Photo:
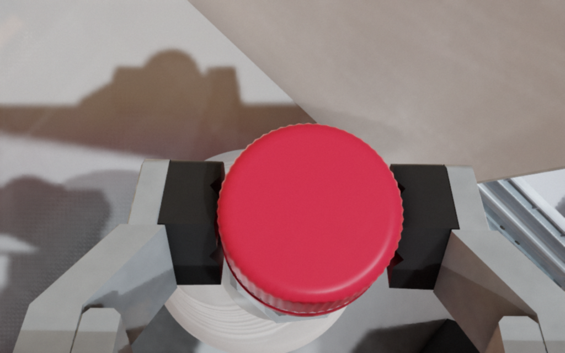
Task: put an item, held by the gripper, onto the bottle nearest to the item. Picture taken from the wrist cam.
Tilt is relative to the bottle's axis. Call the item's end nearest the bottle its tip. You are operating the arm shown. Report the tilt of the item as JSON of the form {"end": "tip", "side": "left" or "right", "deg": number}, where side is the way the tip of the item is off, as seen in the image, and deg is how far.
{"end": "tip", "side": "right", "deg": 8}
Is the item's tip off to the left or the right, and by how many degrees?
The right, 8°
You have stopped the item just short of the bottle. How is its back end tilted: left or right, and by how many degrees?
Left, 8°
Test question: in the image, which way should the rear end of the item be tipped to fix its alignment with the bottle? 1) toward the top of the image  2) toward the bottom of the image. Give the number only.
2
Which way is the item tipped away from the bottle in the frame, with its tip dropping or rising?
dropping
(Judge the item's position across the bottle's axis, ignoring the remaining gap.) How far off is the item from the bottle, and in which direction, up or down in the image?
5 mm up
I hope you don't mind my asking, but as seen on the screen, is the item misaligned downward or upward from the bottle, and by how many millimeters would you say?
Upward, 5 mm
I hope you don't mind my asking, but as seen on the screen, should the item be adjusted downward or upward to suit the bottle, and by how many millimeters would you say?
Downward, 5 mm
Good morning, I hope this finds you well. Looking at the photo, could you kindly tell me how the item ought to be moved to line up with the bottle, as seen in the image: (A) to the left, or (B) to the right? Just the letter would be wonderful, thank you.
A
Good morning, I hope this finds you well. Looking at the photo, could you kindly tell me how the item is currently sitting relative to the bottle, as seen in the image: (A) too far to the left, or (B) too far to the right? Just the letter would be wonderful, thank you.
B
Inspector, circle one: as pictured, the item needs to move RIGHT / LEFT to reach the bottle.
Left
